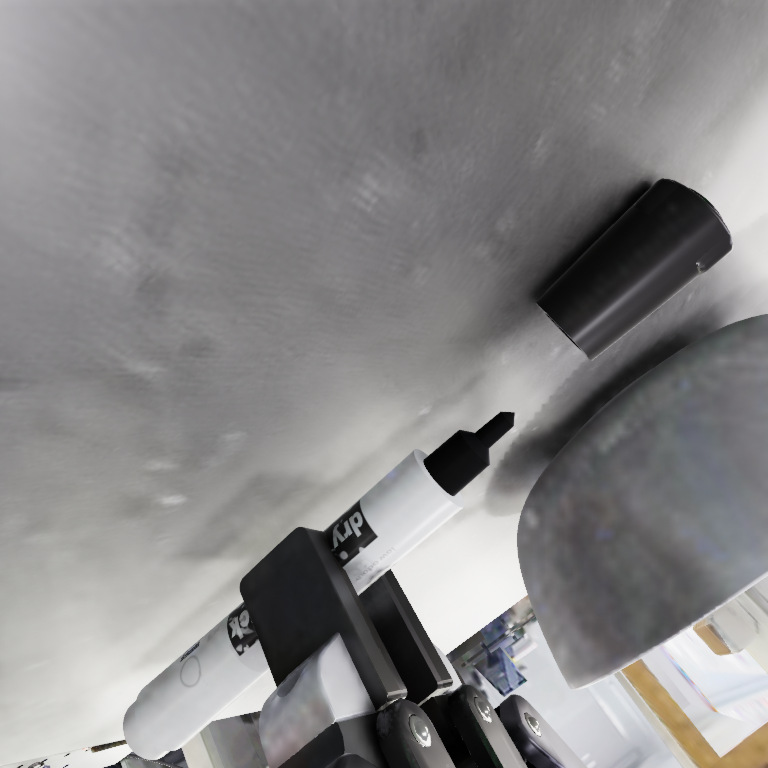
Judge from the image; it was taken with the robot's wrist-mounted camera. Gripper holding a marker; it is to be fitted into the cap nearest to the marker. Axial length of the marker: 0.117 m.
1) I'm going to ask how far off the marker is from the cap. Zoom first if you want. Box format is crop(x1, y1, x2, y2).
crop(370, 300, 650, 580)
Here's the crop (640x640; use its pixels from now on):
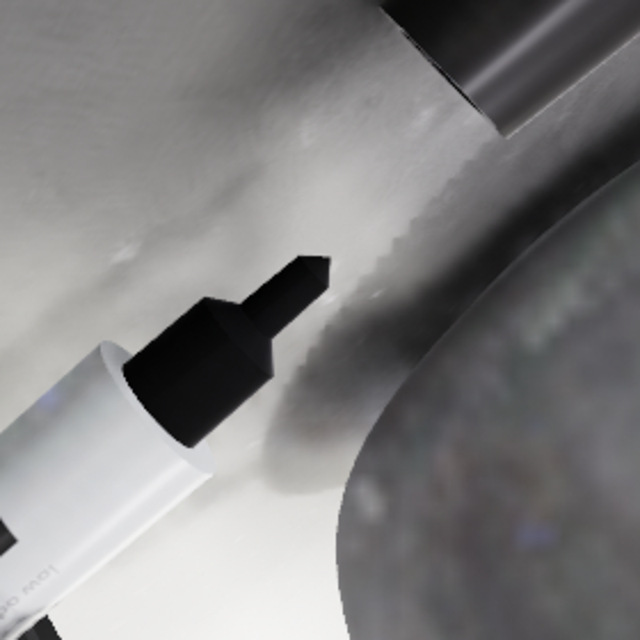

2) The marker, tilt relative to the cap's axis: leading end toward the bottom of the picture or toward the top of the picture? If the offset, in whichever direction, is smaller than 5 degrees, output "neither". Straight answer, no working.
neither

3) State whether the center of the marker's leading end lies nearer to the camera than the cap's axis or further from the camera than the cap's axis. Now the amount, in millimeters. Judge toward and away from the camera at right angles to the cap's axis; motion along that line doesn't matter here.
Unclear from this view: somewhere between 7 mm nearer and 16 mm further. I'd look again from closer, or from another side.

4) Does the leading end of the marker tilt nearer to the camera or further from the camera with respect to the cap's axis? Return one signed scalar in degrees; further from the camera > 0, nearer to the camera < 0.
4

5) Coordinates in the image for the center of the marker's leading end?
(330,256)

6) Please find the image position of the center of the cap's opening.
(441,72)

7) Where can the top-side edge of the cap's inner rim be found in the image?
(398,28)

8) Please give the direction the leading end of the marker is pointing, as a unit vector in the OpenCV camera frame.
[0.72, -0.67, -0.19]

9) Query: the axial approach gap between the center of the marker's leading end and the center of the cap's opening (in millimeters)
18

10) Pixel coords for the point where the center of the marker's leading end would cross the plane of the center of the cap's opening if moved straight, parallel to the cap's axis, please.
(487,119)
